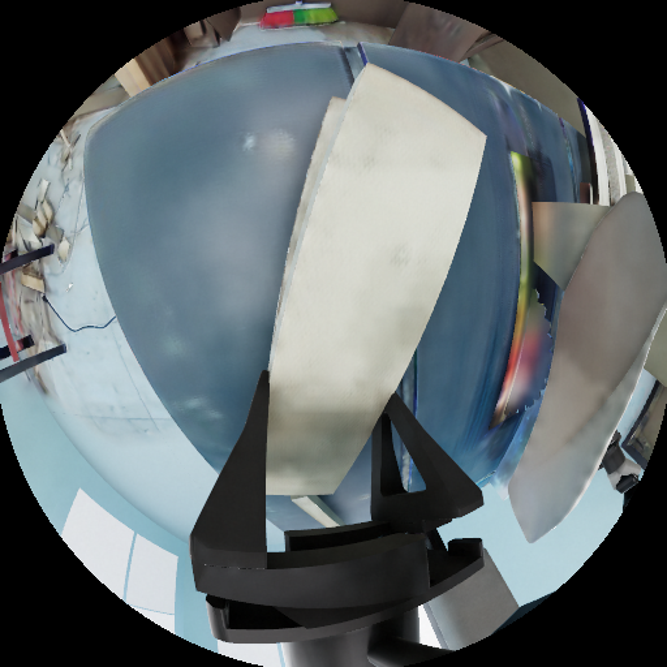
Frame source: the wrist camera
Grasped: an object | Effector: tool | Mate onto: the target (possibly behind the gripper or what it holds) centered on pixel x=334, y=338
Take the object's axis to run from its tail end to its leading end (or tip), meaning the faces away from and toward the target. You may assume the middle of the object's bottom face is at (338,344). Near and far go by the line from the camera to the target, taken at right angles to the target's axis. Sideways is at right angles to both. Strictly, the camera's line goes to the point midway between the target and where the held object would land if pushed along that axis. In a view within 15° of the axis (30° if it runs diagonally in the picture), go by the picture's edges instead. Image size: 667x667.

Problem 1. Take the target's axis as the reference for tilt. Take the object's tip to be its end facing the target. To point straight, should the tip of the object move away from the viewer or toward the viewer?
away

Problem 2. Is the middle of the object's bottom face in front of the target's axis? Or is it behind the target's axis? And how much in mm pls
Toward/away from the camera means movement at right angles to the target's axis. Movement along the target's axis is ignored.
in front, 1 mm

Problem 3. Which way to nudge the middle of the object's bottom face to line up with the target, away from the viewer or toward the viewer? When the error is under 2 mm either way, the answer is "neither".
neither

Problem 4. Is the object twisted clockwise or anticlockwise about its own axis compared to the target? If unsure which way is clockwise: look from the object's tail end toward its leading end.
clockwise

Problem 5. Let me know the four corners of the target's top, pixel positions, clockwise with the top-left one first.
(331,93), (442,140), (336,473), (260,472)

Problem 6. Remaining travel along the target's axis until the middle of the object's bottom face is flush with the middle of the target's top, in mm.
9 mm

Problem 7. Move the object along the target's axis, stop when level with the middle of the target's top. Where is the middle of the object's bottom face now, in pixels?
(335,336)
